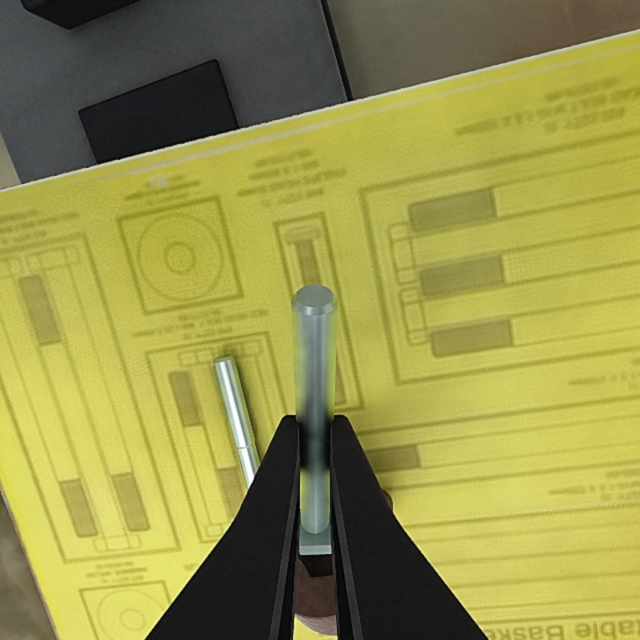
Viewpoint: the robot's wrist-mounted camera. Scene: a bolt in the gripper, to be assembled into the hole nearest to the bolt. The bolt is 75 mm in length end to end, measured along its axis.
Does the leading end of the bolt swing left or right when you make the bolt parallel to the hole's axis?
right

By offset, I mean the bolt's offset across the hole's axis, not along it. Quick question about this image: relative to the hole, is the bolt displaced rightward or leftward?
It's displaced rightward.

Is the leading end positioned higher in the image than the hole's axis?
no

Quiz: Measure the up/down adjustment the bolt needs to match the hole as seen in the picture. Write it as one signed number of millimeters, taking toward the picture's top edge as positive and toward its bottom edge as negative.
+2.8 mm

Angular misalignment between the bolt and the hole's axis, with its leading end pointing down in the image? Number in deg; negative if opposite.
8
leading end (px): (315, 530)
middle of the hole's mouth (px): (321, 550)
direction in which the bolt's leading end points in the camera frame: [0.00, 0.76, 0.65]

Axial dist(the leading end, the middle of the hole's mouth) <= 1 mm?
no
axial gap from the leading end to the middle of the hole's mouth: 22.3 mm
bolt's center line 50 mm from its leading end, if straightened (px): (248, 433)
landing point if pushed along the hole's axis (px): (334, 559)
